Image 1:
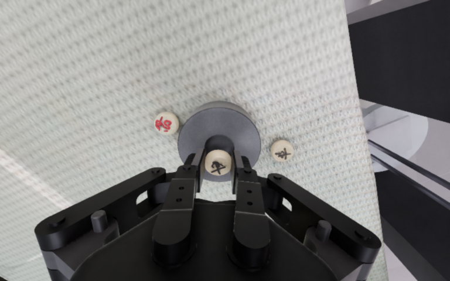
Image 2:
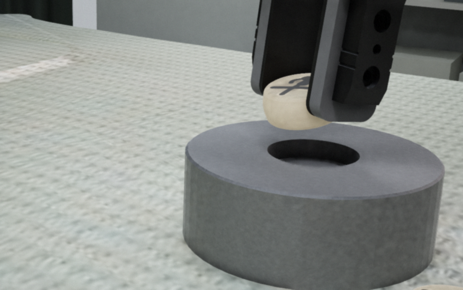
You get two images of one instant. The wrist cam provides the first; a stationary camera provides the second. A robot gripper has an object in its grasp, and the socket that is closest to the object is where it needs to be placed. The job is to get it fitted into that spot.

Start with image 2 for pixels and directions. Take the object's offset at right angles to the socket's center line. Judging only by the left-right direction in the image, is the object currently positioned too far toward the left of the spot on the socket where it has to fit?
Yes
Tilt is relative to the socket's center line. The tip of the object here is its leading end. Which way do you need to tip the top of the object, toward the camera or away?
away
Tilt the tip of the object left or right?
Left
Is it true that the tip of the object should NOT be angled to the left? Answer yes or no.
no
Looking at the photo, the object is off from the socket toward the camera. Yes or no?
Yes
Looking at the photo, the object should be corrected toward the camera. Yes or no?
No
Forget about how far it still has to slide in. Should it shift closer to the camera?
No
